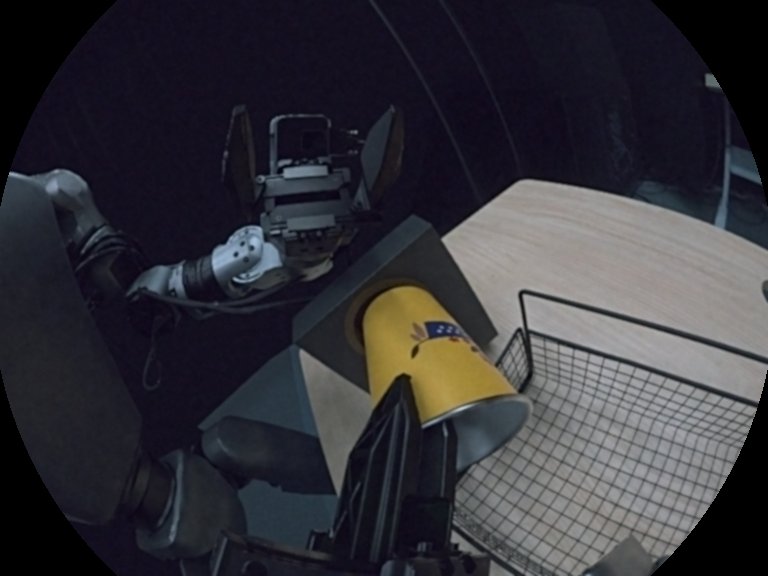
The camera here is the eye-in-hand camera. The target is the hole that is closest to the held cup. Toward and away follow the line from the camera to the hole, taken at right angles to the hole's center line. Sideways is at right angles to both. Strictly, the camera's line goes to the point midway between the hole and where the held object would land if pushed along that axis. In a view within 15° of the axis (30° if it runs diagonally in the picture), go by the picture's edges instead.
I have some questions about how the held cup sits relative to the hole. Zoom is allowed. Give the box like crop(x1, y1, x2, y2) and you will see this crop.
crop(260, 170, 550, 460)
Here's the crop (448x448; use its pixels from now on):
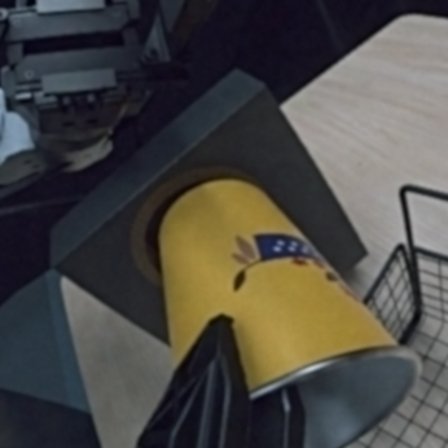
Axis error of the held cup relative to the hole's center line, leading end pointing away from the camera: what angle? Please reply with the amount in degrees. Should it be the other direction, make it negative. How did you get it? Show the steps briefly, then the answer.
If it were straight, the held cup would be seen about 39° from end-on
It's seen about 41° from end-on
Its back end leans 41 - 39 = 2° farther from the camera, so its leading end points closer to the camera
=> -2
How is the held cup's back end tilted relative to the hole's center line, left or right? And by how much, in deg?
left, 5°
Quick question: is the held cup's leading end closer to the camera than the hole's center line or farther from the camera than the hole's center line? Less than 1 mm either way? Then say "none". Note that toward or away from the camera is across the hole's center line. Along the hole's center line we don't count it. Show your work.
Leading end at (217, 228), hole at (204, 235)
Gap along the axis ≈ 7.5 mm
Pushed straight in, it lands at (212, 221)
Its miss has a component of 8.3 px closer to the camera
Scale that way ≈ 1.51 px/mm
Offset = 8.3 / 1.51 = 5.5 mm
=> closer
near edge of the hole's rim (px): (177, 190)
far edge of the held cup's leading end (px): (237, 263)
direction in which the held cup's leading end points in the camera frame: [-0.22, -0.51, 0.83]
